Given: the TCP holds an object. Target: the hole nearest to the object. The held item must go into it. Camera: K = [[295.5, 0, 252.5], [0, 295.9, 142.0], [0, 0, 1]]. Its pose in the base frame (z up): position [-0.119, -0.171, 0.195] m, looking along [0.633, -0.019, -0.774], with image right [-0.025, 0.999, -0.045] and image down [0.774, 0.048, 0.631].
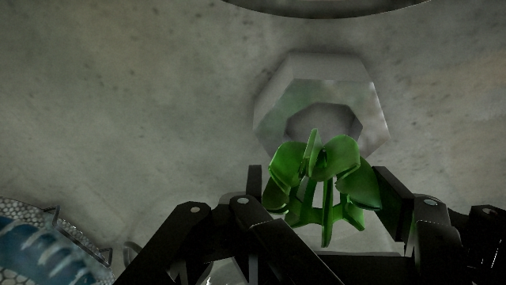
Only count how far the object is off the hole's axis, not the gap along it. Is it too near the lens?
No
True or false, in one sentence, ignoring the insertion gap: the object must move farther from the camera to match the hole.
False, it must not move farther from the camera.
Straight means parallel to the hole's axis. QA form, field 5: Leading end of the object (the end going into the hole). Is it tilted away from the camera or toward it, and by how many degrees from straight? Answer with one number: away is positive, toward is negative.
10°
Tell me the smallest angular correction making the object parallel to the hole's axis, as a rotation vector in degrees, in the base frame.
[-13, 5, 0]
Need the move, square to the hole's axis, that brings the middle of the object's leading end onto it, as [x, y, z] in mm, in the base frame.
[-2.5, -0.3, 0.0]
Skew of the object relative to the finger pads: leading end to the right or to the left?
Right
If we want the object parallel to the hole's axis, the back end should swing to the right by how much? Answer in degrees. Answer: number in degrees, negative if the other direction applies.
+11
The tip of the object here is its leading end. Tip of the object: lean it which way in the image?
Left
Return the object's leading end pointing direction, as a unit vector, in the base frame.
[0.09, 0.23, -0.97]
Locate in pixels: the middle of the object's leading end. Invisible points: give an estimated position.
(324, 150)
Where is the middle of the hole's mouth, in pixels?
(321, 135)
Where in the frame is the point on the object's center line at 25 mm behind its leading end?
(320, 175)
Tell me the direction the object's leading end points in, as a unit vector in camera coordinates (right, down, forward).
[0.27, -0.53, 0.80]
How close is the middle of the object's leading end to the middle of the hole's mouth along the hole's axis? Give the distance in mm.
12.9 mm
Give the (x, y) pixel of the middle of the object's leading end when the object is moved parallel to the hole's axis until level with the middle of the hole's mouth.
(321, 138)
